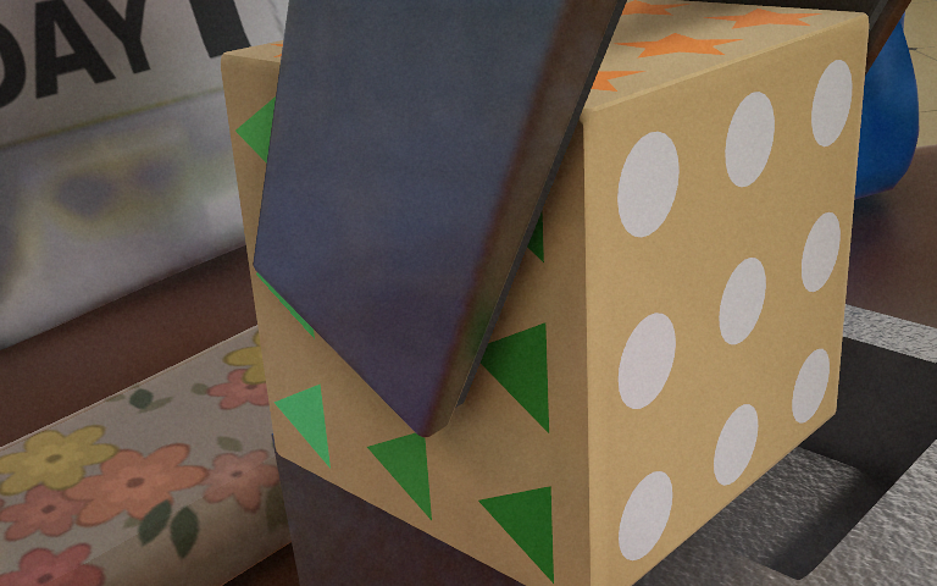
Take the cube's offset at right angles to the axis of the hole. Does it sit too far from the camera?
No.
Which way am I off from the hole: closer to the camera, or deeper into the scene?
Closer to the camera.
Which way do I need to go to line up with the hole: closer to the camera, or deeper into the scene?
Deeper into the scene.
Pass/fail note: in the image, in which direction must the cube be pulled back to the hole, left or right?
Right
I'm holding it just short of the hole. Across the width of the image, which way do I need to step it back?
To the right.
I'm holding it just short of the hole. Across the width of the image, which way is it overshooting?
To the left.
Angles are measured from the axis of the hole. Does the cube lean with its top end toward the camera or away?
away
